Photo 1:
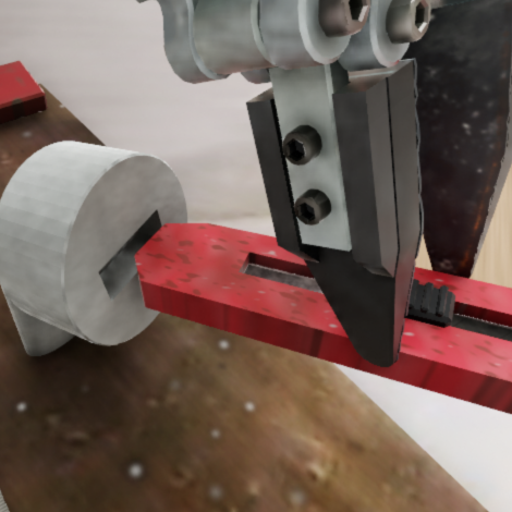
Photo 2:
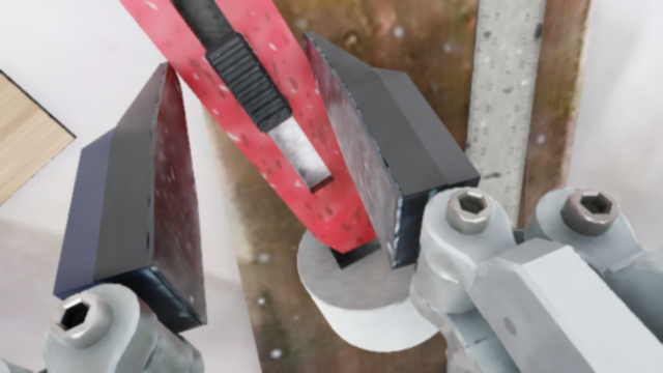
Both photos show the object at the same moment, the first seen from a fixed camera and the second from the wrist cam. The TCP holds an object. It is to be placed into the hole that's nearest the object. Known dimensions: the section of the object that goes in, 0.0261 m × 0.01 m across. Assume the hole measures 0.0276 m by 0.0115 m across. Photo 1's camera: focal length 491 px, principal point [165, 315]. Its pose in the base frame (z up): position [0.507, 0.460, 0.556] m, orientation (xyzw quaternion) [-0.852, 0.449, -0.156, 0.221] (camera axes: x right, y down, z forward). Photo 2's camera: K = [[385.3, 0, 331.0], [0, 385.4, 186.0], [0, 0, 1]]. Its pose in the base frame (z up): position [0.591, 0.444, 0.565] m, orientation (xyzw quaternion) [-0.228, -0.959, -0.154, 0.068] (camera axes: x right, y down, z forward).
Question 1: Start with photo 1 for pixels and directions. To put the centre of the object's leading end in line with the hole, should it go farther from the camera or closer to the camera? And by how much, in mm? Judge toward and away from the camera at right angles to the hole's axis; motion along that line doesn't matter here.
Farther, 0.1 mm
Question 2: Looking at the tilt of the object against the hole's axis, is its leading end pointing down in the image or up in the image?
Down
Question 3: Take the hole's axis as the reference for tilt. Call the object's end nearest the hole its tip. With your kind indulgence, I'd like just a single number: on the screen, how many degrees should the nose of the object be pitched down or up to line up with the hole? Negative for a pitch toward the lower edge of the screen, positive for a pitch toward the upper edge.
+2°
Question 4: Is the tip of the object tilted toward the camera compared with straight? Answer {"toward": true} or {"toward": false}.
{"toward": true}
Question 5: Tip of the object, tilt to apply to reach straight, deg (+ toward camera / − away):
-10°
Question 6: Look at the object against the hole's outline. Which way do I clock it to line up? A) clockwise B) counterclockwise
B
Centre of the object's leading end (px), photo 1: [145, 257]
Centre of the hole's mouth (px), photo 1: [134, 254]
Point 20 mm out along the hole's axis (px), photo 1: [193, 272]
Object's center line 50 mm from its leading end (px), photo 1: [326, 305]
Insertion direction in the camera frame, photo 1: [-0.81, -0.30, 0.51]
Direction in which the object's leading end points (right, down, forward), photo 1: [-0.90, -0.27, 0.35]
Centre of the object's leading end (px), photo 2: [367, 232]
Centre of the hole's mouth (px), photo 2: [369, 239]
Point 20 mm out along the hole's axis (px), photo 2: [353, 200]
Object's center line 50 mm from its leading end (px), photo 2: [288, 117]
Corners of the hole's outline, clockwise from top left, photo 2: [329, 247], [396, 211], [412, 231], [340, 269]
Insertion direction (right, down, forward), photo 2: [0.33, 0.71, 0.62]
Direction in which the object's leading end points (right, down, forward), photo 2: [0.48, 0.70, 0.53]
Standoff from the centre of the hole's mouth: 3.9 mm
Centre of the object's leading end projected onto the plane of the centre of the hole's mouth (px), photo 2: [369, 239]
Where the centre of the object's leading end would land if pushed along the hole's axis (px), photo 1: [134, 254]
